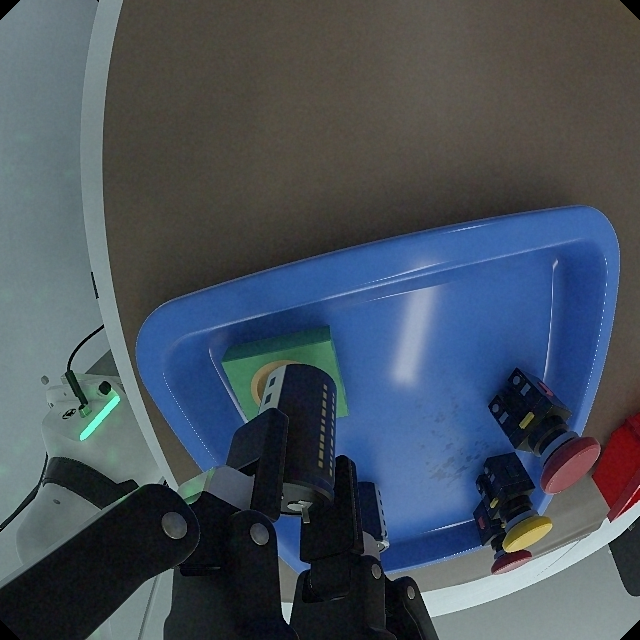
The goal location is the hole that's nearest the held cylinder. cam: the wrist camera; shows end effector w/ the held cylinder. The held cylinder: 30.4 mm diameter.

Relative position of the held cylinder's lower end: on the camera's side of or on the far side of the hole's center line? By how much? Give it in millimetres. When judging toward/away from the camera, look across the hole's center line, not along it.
16.3 mm to the camera's side
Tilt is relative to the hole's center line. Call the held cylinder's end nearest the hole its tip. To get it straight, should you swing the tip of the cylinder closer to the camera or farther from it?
farther
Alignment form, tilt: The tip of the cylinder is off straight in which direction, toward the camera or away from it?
The tip is off straight by 8.9° toward the camera.
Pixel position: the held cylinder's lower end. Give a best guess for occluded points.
(301, 388)
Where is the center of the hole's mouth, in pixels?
(287, 391)
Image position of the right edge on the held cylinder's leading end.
(336, 393)
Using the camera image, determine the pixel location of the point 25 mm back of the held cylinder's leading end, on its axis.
(294, 436)
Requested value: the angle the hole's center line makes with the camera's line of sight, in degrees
37.7
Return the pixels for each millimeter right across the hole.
2.0
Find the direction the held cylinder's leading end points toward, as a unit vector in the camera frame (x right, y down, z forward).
[0.06, -0.53, 0.85]
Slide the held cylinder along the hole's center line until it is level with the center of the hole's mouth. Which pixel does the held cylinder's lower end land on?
(302, 366)
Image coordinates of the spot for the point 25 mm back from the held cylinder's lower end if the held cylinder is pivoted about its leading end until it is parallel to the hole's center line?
(298, 429)
